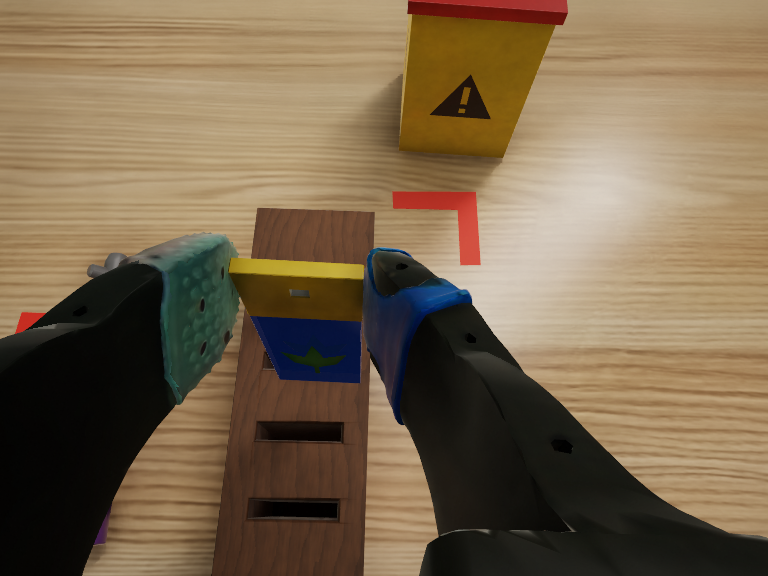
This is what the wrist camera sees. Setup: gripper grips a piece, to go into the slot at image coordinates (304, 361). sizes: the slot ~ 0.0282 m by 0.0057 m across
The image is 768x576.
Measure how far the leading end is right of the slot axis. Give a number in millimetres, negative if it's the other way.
7
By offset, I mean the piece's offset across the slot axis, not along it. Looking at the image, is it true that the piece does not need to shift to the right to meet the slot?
Yes
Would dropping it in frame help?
No
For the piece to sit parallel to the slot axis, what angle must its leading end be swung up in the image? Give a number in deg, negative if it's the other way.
3
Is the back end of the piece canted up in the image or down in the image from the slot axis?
Up
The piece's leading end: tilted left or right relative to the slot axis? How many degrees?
Left, 1°
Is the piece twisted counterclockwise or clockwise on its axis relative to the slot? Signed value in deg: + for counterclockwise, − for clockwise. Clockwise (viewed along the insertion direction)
-1
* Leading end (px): (320, 376)
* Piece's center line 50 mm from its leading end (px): (307, 318)
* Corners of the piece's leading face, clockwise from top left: (280, 370), (361, 374), (360, 383), (279, 379)
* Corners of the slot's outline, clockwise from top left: (263, 351), (346, 353), (345, 371), (261, 369)
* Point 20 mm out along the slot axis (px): (298, 345)
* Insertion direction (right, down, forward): [-0.04, 0.38, 0.93]
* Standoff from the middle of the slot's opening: 15 mm
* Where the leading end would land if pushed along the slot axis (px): (323, 386)
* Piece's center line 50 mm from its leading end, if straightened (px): (304, 328)
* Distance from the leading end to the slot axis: 11 mm
